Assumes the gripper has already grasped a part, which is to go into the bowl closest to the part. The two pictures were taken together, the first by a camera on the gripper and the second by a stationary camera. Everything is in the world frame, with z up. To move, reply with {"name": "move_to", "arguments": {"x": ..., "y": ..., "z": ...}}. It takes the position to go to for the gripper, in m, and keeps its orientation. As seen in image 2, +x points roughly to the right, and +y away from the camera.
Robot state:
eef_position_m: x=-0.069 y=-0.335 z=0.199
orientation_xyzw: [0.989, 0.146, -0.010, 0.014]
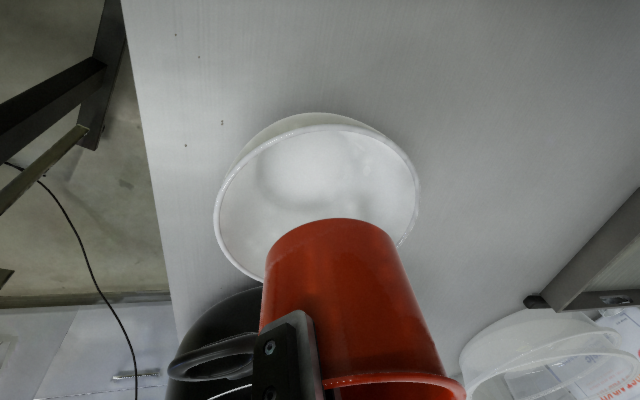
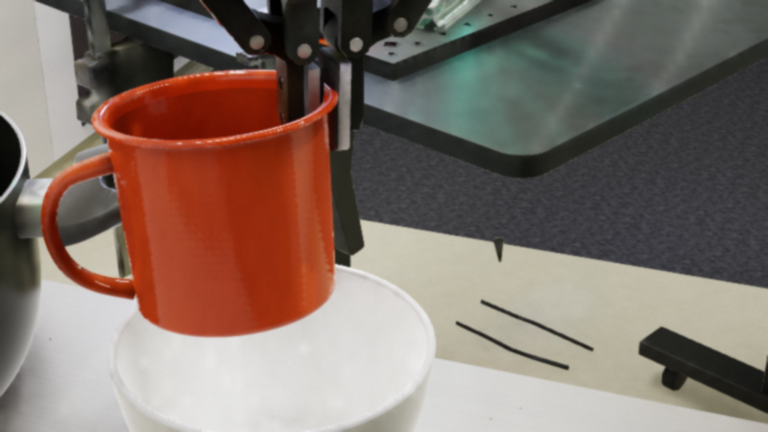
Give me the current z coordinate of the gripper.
0.199
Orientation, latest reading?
[0.989, 0.146, -0.010, 0.014]
